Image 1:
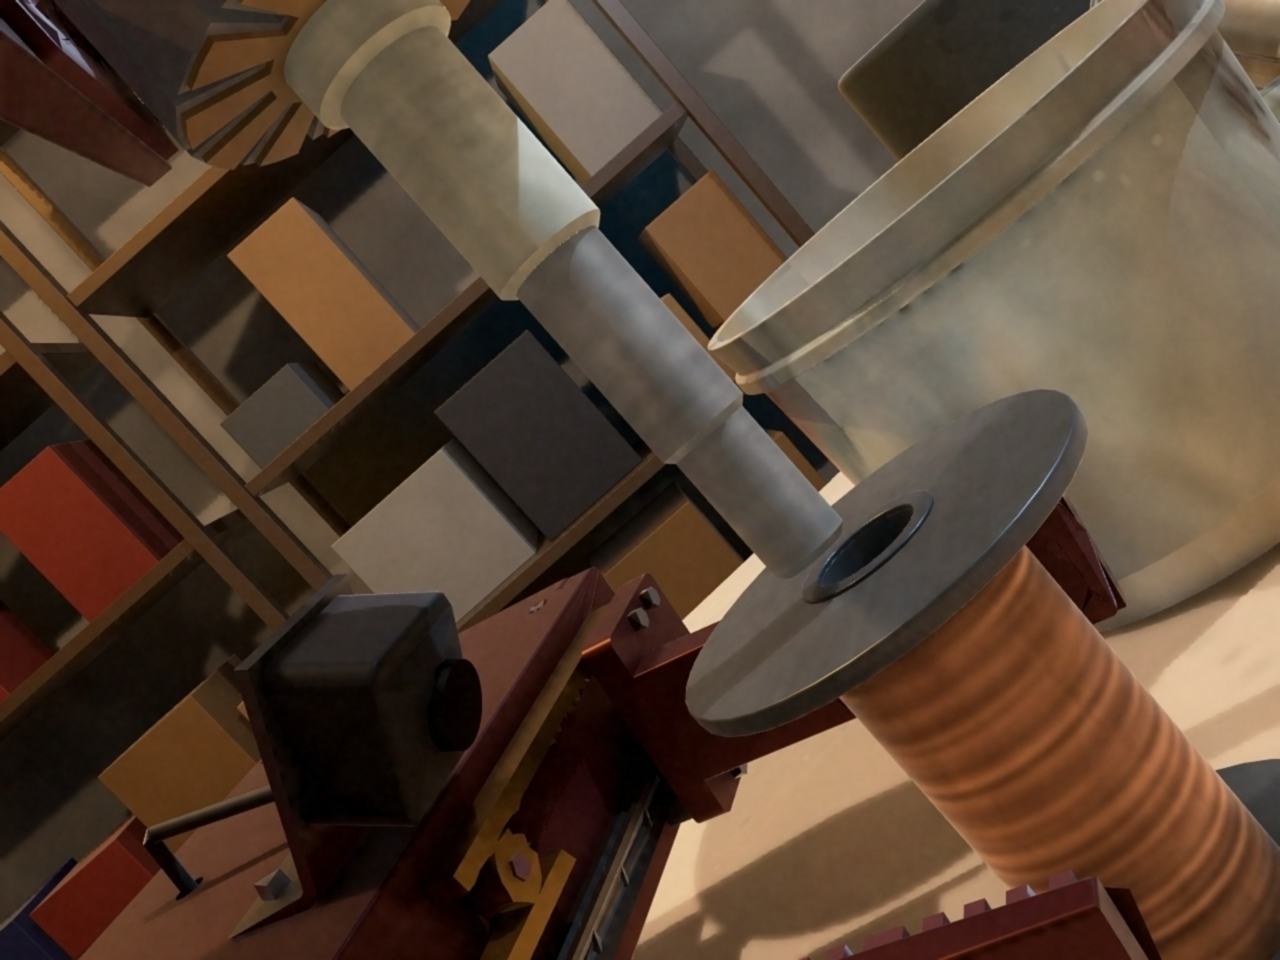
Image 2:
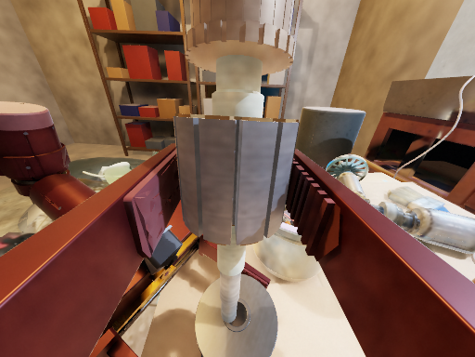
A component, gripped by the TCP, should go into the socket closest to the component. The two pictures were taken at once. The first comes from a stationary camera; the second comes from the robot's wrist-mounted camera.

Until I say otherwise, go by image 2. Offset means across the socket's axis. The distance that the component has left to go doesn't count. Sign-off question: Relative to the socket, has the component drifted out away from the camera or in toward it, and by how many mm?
In toward the camera, 2 mm
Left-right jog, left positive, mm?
-5 mm
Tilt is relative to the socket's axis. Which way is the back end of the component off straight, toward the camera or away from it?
Away from the camera, by 7°.
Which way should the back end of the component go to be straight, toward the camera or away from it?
Toward the camera, by 7°.
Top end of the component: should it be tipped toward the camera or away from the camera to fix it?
toward
